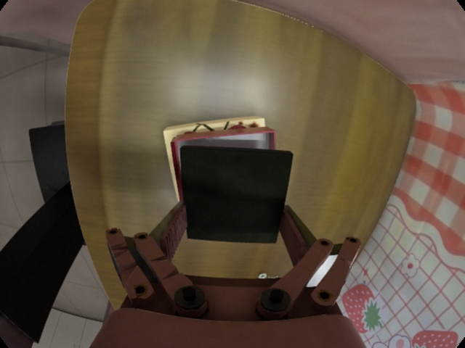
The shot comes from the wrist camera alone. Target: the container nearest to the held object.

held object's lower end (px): [234, 197]
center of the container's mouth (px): [229, 183]
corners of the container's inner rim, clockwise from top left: [175, 141], [274, 132], [271, 215], [191, 227]
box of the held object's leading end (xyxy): [182, 145, 290, 237]
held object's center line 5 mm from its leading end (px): [233, 200]
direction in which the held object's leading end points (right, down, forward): [0.04, -0.39, 0.92]
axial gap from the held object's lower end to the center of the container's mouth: 18 mm
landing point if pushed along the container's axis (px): [230, 187]
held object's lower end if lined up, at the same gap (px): [233, 193]

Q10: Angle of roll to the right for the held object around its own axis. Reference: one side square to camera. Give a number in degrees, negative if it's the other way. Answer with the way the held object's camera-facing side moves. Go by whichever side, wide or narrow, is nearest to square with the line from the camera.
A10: 0

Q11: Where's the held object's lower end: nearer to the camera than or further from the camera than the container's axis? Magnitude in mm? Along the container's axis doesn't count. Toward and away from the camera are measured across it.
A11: further, 3 mm

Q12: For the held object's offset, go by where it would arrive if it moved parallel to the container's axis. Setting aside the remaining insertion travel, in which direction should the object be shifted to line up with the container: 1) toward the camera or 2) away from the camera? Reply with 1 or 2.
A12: 1

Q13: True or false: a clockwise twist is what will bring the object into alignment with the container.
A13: False

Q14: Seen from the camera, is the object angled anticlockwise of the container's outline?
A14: No

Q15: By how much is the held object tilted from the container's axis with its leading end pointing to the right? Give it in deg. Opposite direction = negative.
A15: +12
